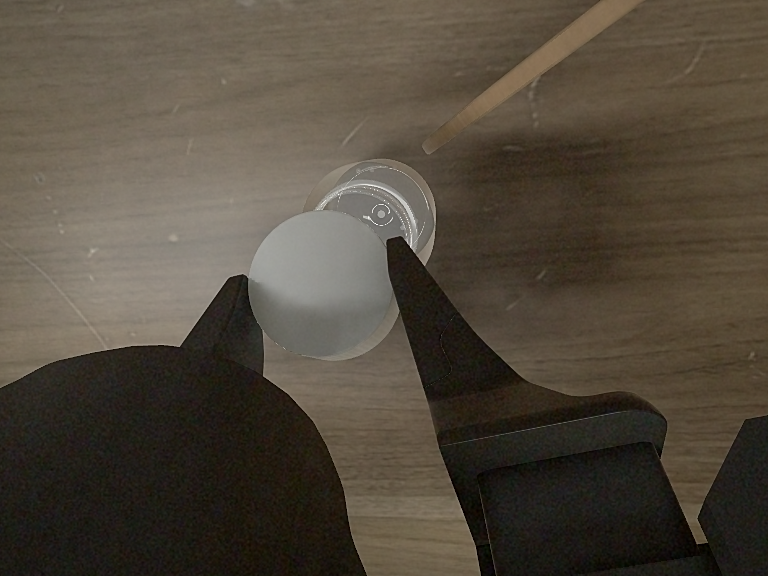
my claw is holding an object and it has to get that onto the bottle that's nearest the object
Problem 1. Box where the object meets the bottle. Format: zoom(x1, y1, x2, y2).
zoom(200, 110, 520, 430)
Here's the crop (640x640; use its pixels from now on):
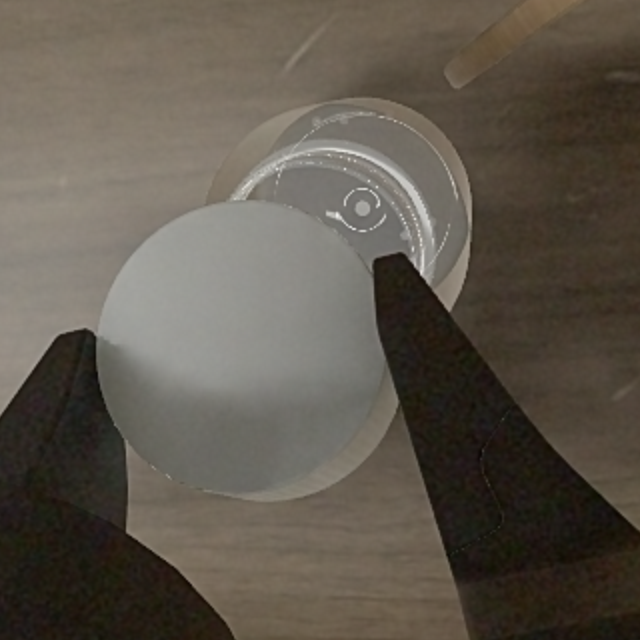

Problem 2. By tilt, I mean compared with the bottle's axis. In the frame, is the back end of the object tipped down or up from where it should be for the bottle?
up

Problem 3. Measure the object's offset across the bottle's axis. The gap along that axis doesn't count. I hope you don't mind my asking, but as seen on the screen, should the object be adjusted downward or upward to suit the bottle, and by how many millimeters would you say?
Upward, 11.5 mm

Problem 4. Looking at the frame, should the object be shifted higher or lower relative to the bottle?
Higher

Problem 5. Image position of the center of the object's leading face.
(270, 365)

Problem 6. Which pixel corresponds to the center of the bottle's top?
(313, 266)

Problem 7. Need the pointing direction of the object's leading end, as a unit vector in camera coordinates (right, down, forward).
[0.13, 0.16, 0.98]

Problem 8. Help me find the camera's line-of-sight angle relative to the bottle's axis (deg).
12°

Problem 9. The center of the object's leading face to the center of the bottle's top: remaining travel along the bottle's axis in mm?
Unclear from nearly end-on: roughly 6 to 24 mm. A look from the side would settle it.

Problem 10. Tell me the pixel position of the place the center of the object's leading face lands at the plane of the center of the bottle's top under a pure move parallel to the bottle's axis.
(286, 343)

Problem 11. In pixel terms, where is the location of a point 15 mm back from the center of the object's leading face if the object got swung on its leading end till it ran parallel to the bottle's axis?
(249, 394)
